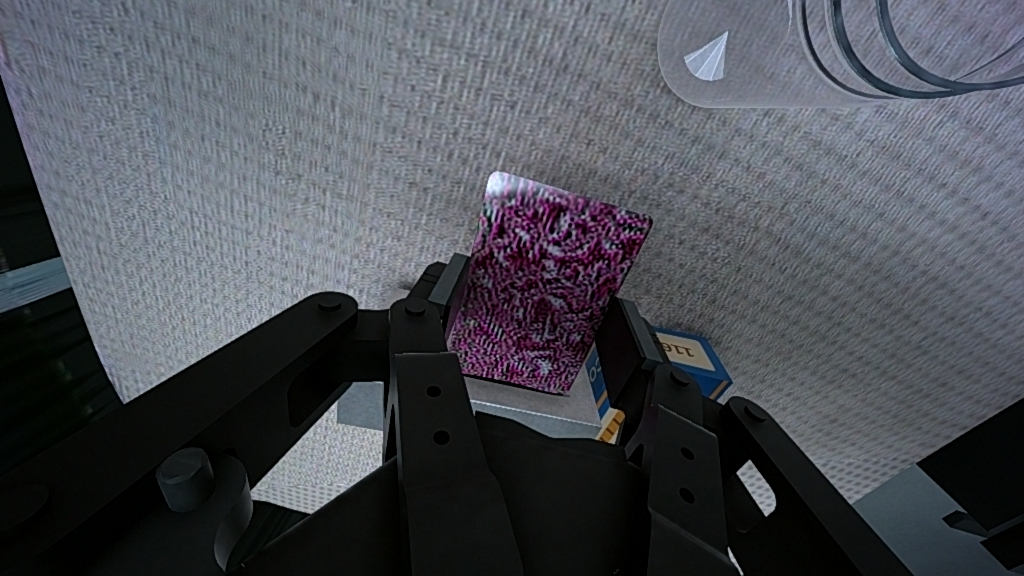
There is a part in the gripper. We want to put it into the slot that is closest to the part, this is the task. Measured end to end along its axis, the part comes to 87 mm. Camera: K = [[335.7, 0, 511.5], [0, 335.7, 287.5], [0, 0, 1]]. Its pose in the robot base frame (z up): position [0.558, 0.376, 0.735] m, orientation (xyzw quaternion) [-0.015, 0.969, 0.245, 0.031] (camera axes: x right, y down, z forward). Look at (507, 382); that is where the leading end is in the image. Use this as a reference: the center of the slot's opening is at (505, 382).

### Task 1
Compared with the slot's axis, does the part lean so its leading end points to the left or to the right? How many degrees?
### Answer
1 degree right

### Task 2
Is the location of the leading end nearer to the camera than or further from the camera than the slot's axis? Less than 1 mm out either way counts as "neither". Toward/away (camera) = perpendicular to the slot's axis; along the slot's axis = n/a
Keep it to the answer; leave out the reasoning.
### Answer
Nearer
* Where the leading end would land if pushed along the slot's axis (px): (502, 394)

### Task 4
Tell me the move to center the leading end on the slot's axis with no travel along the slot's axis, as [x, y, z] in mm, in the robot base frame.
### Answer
[-0.8, 0.2, -7.8]
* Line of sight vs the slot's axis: 47 degrees
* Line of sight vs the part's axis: 47 degrees
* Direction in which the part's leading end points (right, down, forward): [-0.26, 0.84, 0.47]

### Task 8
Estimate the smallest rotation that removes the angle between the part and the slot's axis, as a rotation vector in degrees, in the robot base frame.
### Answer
[0, 0, -1]
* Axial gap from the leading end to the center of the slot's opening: 8 mm
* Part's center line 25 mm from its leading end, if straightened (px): (523, 339)

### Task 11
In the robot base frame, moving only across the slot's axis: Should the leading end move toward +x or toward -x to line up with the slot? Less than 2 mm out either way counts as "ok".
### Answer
ok

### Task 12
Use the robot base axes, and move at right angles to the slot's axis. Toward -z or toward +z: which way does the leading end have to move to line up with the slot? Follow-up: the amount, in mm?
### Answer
8 mm -z
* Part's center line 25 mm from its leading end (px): (522, 339)

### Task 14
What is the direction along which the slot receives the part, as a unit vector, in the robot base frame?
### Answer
[0.26, 0.96, 0.00]
